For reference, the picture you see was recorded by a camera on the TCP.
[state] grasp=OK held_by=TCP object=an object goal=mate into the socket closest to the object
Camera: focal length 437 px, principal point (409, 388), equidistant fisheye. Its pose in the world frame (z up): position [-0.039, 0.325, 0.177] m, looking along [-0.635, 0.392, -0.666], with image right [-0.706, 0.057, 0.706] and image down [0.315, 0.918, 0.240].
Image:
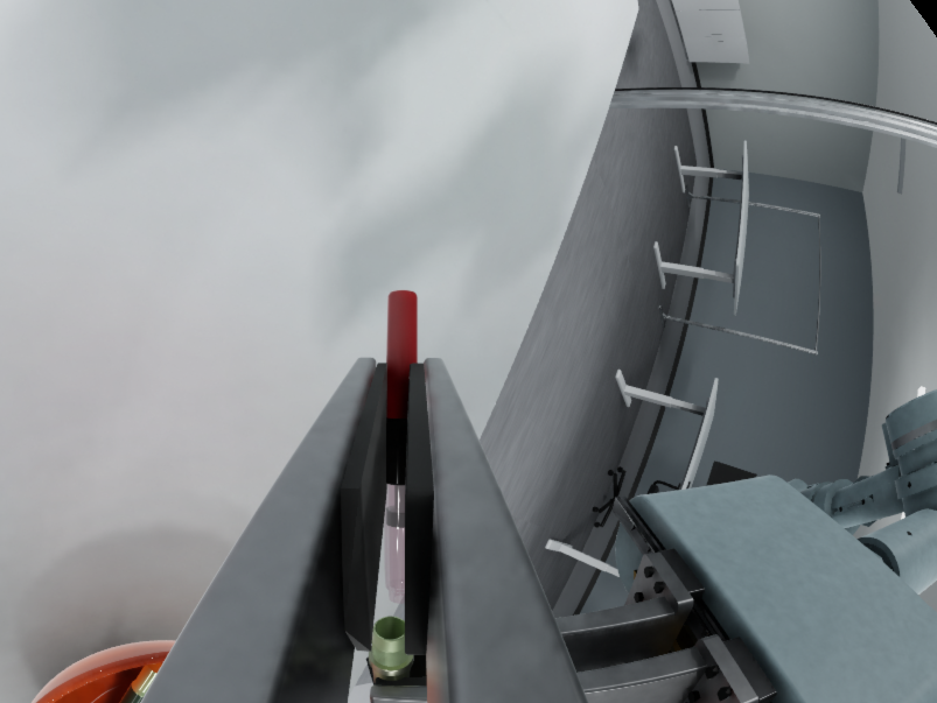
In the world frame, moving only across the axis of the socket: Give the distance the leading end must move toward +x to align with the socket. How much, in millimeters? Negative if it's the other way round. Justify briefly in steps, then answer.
Move to the right ≈ -2.3 mm, along [-0.72, 0.07, 0.69]
Move away from the viewer ≈ -6.8 mm, along [-0.68, 0.09, -0.73]
x: -2.3 × -0.72 + -6.8 × -0.68 = 6.3 mm
Answer: 6.3
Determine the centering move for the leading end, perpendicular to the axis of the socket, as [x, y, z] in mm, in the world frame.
[6.3, -0.8, 3.3]
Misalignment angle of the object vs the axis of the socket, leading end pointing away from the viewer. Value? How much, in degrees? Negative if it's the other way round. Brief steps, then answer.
If it were straight, the object would be seen about 44° from end-on
It's seen about 61° from end-on
Its back end leans 61 - 44 = 17° away from the viewer, so its leading end points toward the viewer
Answer: -17
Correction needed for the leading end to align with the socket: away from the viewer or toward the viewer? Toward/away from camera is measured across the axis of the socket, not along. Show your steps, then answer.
Leading end at (400, 598), socket at (390, 627)
Gap along the axis ≈ 3.5 mm
Pushed straight in, it lands at (400, 607)
Its miss has a component of 20.3 px away from the viewer
Scale that way ≈ 2.99 px/mm
Offset = 20.3 / 2.99 = 6.8 mm
Answer: Toward
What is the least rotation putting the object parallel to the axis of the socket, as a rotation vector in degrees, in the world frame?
[-12, 1, 11]
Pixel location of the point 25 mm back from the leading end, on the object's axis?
(400, 500)
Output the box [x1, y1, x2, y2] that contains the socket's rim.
[375, 617, 406, 639]
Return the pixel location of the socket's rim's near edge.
(390, 639)
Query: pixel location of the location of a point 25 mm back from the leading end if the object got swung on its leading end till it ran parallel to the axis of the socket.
(400, 514)
